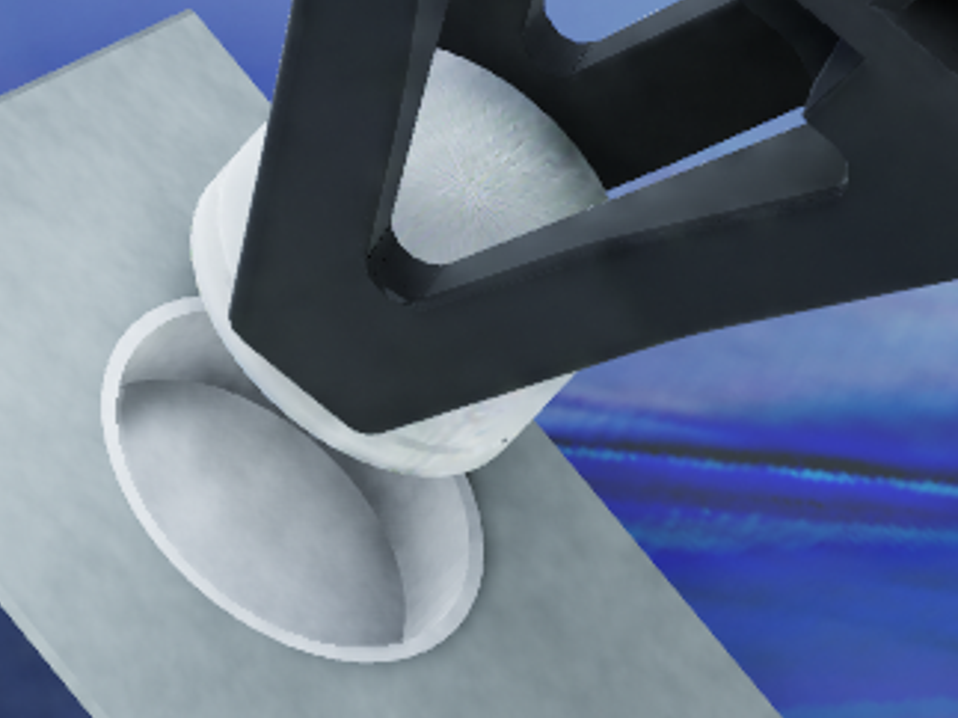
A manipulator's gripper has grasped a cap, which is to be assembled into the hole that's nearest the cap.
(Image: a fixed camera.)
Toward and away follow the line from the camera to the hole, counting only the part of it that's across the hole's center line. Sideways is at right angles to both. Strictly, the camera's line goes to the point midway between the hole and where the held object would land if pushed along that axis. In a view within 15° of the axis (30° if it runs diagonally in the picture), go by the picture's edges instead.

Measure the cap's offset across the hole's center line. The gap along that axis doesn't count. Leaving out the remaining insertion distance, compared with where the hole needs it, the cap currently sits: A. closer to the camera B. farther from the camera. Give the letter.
B
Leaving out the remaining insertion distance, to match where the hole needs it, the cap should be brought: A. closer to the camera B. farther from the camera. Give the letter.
A
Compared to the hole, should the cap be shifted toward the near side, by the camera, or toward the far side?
Toward the near side, 14.0 mm.
